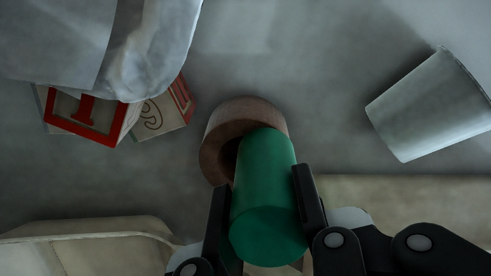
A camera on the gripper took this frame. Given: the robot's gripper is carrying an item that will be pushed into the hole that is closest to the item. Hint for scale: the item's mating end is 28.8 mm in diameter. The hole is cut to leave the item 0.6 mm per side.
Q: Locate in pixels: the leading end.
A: [265, 152]
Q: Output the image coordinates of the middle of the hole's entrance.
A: [245, 161]
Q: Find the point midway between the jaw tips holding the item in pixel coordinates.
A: [266, 192]
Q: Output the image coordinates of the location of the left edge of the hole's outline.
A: [217, 161]
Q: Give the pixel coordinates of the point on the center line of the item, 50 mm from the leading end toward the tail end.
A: [269, 219]
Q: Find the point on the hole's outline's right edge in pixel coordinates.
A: [274, 161]
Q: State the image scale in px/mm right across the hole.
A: 1.9
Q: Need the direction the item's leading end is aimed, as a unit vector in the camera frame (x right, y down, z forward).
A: [0.03, -0.46, 0.89]
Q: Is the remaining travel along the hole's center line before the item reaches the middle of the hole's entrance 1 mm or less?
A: Yes
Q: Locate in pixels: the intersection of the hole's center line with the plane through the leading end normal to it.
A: [245, 161]
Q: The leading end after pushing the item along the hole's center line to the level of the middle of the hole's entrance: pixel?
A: [265, 151]
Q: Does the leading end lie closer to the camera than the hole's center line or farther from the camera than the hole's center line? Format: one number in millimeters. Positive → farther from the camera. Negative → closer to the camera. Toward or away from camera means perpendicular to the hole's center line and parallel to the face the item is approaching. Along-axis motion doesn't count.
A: -6
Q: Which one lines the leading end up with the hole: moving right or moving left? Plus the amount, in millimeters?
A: Left, 10 mm
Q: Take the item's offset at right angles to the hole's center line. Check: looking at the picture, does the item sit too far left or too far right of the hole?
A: Too far right
